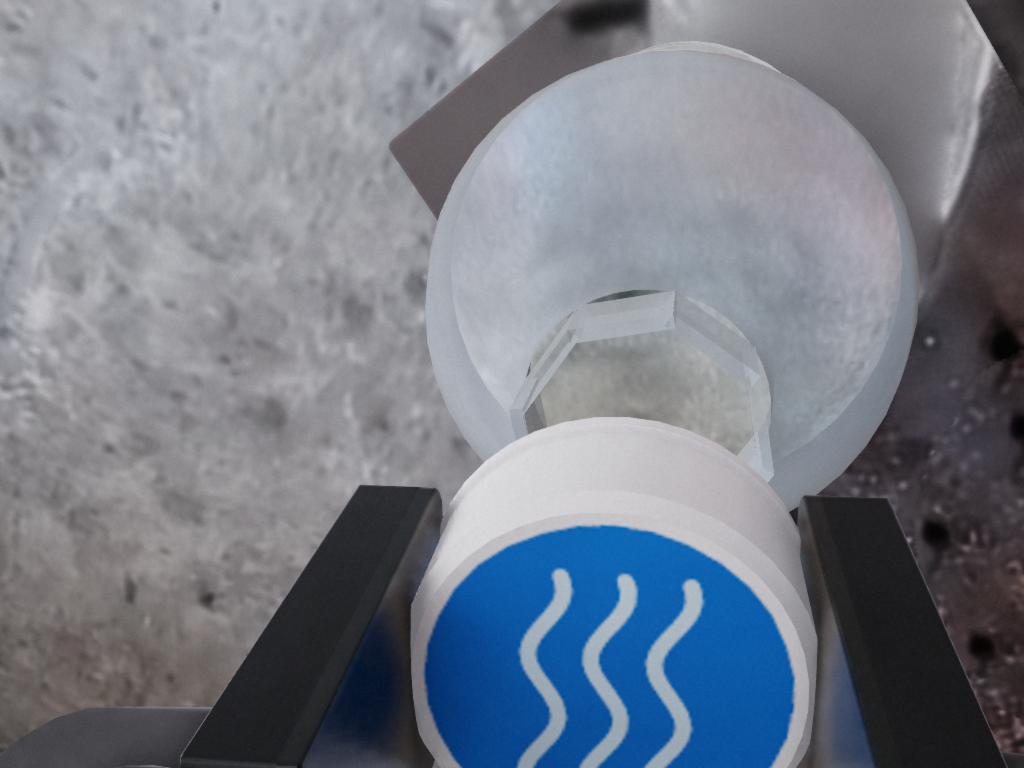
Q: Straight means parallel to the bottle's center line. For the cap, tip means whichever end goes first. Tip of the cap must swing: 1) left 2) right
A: 2
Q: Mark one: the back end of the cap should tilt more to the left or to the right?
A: left
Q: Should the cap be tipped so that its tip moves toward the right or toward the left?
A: Its tip should move toward the right.
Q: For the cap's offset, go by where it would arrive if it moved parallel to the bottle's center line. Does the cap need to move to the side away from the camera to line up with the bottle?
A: No
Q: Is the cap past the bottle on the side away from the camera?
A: Yes
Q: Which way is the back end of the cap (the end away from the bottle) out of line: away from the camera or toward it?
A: Away from the camera
